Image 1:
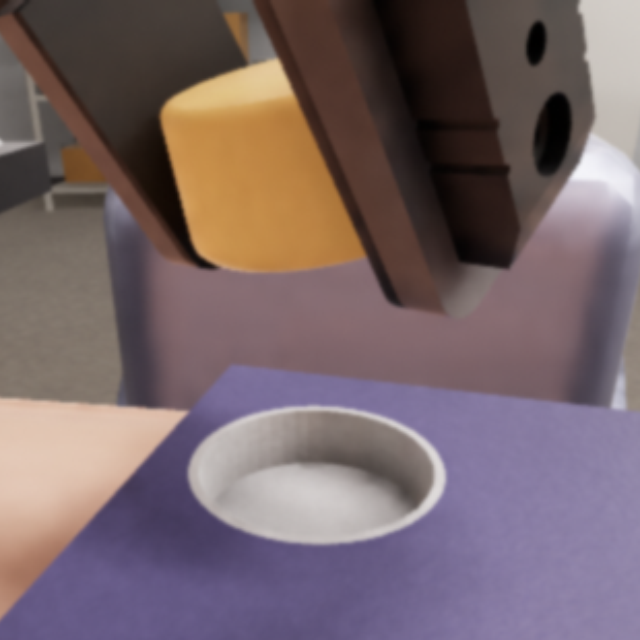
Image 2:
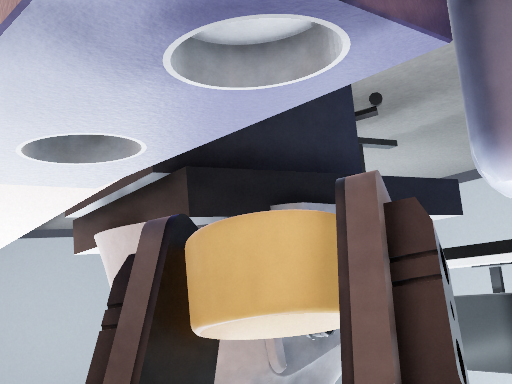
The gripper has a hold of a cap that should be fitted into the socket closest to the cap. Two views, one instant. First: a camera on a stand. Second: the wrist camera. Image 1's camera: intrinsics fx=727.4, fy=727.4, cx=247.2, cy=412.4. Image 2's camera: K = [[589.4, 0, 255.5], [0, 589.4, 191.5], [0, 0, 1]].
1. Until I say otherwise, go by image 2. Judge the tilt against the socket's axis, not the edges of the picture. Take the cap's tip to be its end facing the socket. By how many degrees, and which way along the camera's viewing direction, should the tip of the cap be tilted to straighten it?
11° toward the camera
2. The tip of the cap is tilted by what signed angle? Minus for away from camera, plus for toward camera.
-11°
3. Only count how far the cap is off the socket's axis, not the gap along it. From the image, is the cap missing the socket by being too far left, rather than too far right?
Yes
